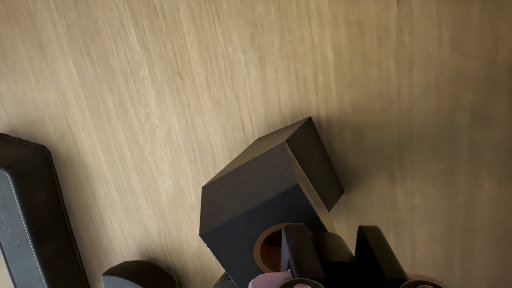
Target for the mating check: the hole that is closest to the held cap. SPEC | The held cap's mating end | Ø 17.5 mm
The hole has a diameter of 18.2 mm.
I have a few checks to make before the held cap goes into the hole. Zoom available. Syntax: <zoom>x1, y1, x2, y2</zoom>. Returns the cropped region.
<zoom>200, 68, 420, 288</zoom>
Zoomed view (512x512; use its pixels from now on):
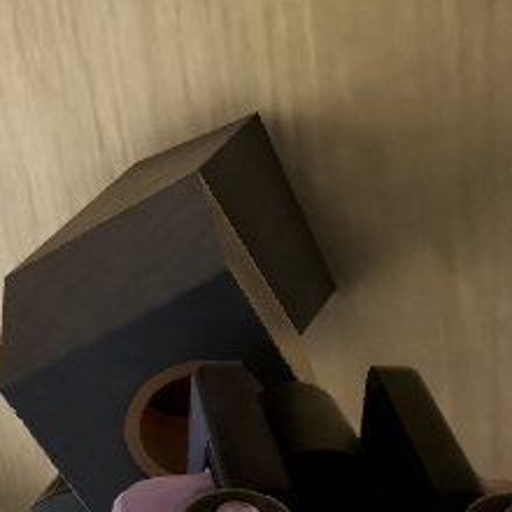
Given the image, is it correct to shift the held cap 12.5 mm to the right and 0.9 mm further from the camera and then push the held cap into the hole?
No. That move goes the wrong way. Tilt the held cap's tail end 7 deg further from the camera, pivoting on its leading end. Move the held cap 12.5 mm to the left and 0.9 mm further from the camera. Then push it straight in.
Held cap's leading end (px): [290, 430]
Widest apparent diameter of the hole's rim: 123 px
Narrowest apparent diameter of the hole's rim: 103 px
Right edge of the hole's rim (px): [260, 411]
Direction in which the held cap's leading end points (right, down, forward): [-0.04, -0.28, 0.96]
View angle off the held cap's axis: 29 deg
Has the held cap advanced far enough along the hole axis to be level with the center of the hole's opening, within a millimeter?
No
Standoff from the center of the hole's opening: 7.8 mm
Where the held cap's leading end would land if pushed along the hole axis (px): [281, 400]
